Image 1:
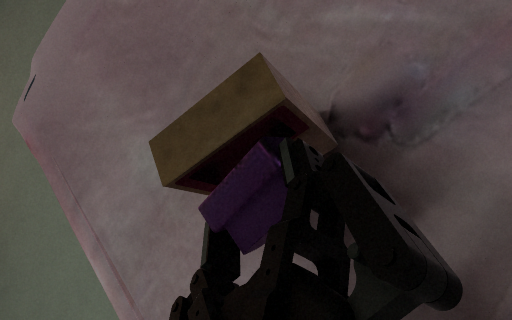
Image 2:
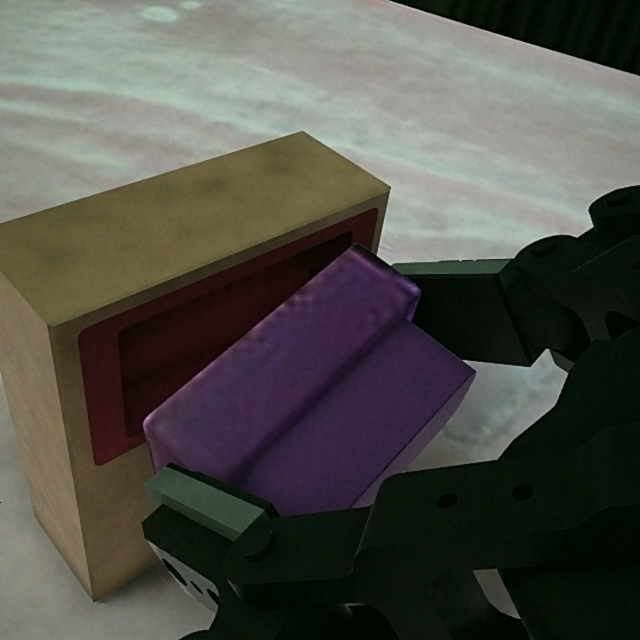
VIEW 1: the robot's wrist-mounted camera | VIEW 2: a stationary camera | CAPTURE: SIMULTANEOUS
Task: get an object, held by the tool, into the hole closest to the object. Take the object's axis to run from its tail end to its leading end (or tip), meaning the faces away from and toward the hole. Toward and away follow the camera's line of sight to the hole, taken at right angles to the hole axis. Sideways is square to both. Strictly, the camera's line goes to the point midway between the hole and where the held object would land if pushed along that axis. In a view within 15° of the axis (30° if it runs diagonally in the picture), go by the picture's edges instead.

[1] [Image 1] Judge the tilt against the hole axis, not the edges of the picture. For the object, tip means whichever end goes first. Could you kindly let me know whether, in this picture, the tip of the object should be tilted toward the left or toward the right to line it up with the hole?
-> The tip should be tilted toward the right.
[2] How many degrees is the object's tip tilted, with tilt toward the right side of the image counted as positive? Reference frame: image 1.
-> -11°
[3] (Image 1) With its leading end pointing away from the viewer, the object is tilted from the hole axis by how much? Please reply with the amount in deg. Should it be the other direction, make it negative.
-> -5
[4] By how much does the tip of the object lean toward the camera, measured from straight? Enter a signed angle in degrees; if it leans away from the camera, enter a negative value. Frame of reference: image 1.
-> 5°
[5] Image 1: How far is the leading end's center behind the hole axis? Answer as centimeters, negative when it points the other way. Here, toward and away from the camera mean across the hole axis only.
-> +0.06
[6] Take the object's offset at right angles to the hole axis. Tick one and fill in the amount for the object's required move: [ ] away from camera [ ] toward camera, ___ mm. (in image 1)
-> Toward camera, 0.6 mm
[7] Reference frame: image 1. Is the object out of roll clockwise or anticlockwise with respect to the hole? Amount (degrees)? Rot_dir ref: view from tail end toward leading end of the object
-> anticlockwise, 11°
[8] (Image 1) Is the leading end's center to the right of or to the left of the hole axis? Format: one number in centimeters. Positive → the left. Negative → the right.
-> +0.46
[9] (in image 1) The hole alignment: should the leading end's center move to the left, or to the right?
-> right
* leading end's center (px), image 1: [243, 173]
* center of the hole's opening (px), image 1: [243, 155]
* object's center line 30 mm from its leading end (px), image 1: [272, 213]
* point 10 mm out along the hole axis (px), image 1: [249, 168]
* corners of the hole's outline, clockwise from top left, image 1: [187, 178], [274, 115], [297, 132], [219, 186]
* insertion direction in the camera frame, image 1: [-0.39, -0.82, 0.42]
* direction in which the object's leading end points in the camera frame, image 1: [-0.57, -0.75, 0.34]
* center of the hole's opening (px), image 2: [245, 330]
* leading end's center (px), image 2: [259, 360]
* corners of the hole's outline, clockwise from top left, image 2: [117, 331], [354, 229], [336, 329], [126, 440]
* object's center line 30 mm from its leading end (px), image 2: [362, 447]
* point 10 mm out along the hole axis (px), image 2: [272, 354]
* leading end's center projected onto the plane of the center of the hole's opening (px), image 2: [229, 333]
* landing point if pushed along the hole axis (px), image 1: [236, 158]
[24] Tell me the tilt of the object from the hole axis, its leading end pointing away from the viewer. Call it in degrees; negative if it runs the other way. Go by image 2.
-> -12
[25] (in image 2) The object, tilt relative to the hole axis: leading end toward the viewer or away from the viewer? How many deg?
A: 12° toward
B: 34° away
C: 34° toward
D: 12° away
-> A
